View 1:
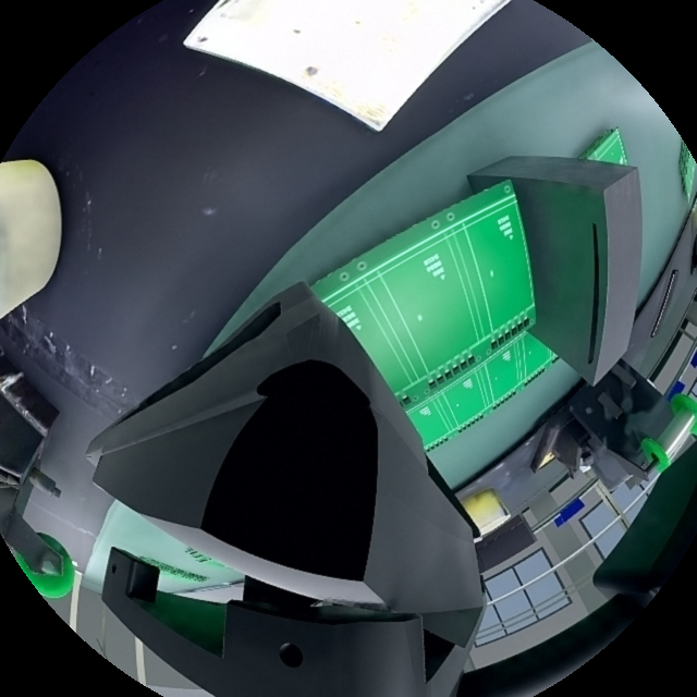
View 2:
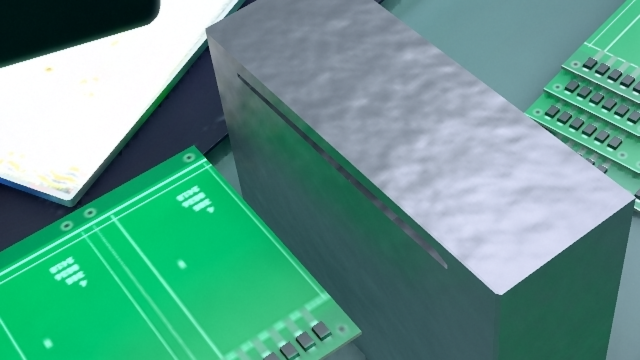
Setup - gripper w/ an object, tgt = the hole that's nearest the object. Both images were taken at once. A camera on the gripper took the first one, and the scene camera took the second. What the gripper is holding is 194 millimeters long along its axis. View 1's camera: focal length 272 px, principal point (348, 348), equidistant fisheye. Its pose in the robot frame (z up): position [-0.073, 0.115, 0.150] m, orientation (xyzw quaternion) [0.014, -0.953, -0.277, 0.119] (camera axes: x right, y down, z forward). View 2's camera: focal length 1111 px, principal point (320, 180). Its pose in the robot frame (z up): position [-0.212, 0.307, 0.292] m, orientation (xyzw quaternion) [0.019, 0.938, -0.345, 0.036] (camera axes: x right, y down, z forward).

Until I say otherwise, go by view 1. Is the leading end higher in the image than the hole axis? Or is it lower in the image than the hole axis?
Higher
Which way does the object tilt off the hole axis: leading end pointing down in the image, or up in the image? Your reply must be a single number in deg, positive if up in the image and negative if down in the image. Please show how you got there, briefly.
Leading end at (528, 260)
50 mm back along its center line: (448, 310)
If it were straight, that would be at (449, 313)
The difference has a component of 2.4 px up in the image
At about 2.31 px/mm, that's 2.4 / 2.31 = 1.0 mm
Its tail end leans asin(1.0 / 50) = 1° that way, so its leading end points down in the image
Final answer: -1
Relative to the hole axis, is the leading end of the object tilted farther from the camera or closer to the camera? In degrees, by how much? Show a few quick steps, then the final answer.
Leading end at (528, 260)
50 mm back along its center line: (448, 310)
If it were straight, that would be at (449, 313)
The difference has a component of 0.9 px closer to the camera
At about 0.7 px/mm, that's 0.9 / 0.7 = 1.3 mm
Its tail end leans asin(1.3 / 50) = 1° that way, so its leading end points farther from the camera
Final answer: 1 degree farther
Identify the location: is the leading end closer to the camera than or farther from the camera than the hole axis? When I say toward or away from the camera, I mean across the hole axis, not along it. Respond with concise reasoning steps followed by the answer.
View 1: leading end at (528, 260), hole at (595, 306)
View 2: leading end at (271, 231), hole at (333, 163)
Let g be the gap along the axis, d the offset away from view 1's camera, and s the offset downward in view 1
s ≈ -36.3 mm
In view 1 it looks 10.5 mm out along the axis: 0.76 g + 0.64 d + 0.11 s = 10.5
In view 2 it looks 6.7 mm across the axis (down is positive): 1.0 d + 0.08 s = 6.7
Solving: g = 11.0 mm, d = 9.6 mm
Final answer: Farther
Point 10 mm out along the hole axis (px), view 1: (583, 317)
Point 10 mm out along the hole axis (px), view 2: (299, 184)
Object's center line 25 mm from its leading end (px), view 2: (190, 280)
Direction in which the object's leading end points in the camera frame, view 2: [0.81, -0.48, 0.32]
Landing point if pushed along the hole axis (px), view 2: (304, 210)
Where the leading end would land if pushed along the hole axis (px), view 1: (542, 250)
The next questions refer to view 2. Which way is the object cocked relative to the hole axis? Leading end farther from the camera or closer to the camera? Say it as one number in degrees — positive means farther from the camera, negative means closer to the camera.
-1
